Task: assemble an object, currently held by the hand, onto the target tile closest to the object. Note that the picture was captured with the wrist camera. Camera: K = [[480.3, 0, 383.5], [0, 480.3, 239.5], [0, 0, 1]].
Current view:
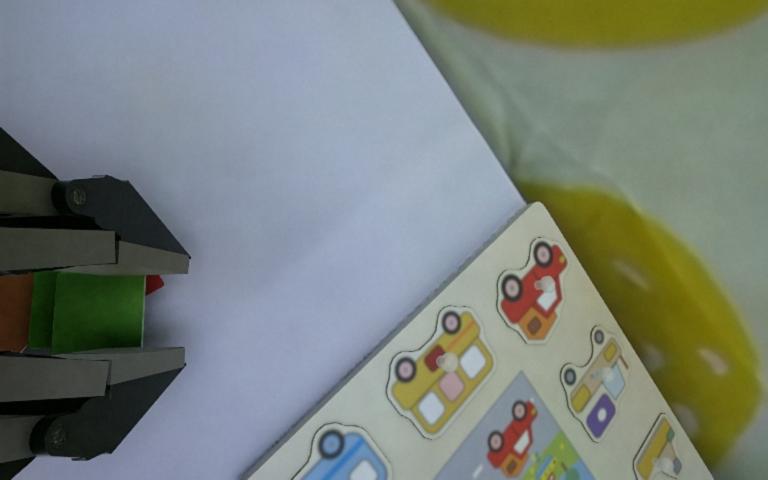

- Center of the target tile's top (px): (76, 308)
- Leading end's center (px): (101, 311)
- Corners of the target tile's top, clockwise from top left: (33, 270), (122, 271), (117, 345), (27, 349)

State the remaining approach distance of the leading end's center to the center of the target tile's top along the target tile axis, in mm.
Hard to tell when looking along the axis: roughly 5 to 26 mm. A side view would help.
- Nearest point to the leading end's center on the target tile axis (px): (74, 307)
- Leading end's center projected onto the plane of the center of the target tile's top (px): (103, 312)

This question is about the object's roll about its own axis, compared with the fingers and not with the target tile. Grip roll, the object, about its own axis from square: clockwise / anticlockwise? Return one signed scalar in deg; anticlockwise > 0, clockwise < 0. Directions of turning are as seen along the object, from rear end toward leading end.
0

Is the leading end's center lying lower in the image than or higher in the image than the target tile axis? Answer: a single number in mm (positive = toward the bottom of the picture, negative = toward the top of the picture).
+1

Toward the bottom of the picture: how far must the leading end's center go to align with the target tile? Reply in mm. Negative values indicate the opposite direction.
-1

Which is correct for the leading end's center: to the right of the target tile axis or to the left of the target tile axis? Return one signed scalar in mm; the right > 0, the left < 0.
+8

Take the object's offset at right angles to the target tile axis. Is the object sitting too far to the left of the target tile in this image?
No

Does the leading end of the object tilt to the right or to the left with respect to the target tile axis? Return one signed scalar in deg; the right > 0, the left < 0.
+14

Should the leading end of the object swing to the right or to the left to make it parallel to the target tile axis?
Left
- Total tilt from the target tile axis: 14°
